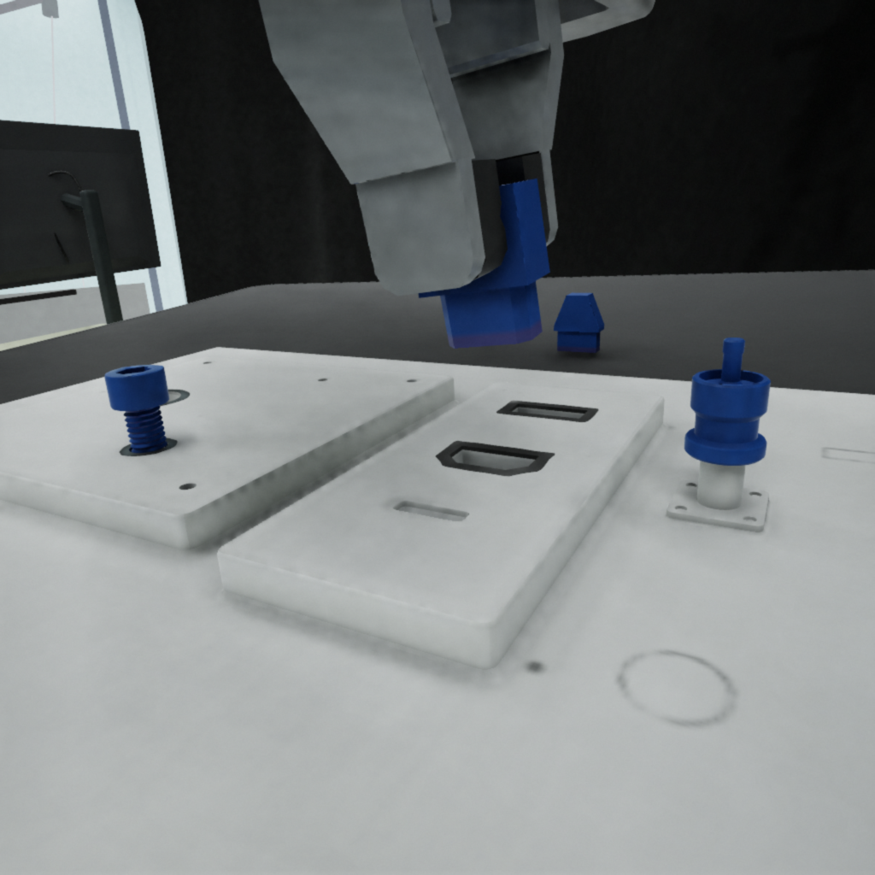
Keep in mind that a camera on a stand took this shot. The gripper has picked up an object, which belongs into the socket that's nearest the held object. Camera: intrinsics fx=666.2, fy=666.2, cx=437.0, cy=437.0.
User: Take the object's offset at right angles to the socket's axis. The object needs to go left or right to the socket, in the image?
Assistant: Left
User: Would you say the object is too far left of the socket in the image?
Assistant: No
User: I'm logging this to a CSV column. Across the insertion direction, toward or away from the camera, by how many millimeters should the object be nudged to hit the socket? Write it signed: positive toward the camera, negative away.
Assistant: -9.3
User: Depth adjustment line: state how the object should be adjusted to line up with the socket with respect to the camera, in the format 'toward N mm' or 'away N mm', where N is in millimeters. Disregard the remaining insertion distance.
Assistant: away 9.3 mm
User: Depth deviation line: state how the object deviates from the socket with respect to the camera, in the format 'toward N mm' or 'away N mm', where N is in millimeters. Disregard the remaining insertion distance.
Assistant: toward 9.3 mm
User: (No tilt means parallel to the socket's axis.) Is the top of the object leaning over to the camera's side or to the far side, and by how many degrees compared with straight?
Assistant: To the camera's side, 1.8 degrees.
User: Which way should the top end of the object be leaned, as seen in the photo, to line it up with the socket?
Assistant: Right
